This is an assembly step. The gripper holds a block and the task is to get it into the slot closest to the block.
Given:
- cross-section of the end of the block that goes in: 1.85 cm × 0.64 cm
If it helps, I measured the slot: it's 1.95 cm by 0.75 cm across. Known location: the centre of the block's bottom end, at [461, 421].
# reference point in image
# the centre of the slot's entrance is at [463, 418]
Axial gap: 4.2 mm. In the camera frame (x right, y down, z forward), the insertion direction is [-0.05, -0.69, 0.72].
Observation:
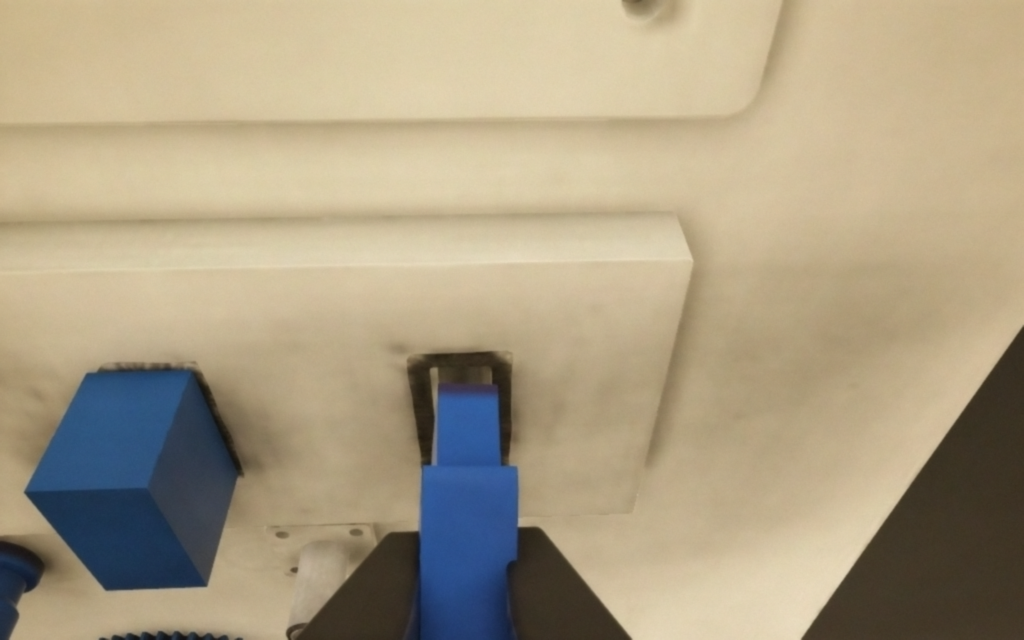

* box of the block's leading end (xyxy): [431, 383, 497, 453]
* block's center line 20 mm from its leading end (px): [463, 599]
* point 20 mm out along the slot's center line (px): [462, 567]
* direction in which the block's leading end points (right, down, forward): [-0.05, -0.83, 0.56]
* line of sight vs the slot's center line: 51.4 degrees
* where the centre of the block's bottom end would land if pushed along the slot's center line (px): [462, 394]
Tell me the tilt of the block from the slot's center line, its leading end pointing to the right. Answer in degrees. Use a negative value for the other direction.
-0.6
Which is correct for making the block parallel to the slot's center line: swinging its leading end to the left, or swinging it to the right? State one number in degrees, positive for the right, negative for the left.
0.6
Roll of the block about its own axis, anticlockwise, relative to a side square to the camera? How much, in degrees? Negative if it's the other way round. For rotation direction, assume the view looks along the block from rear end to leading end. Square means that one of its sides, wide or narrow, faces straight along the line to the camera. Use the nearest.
-4.3
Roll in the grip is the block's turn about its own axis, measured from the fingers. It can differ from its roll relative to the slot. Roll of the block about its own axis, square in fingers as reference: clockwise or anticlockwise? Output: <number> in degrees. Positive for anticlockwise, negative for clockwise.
-6.1
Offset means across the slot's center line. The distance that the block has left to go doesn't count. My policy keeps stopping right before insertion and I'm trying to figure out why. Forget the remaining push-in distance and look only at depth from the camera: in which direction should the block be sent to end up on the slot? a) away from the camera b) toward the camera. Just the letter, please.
a
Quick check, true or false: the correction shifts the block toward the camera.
False
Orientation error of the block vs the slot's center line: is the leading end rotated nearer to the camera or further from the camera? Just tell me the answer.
nearer
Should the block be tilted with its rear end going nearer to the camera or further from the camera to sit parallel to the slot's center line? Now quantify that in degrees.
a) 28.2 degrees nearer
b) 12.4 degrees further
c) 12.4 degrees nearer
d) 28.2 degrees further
c
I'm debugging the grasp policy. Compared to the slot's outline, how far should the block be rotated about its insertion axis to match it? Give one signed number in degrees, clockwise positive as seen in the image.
-6.2°
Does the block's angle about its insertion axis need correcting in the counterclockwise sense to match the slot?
Yes.
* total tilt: 12.4 degrees
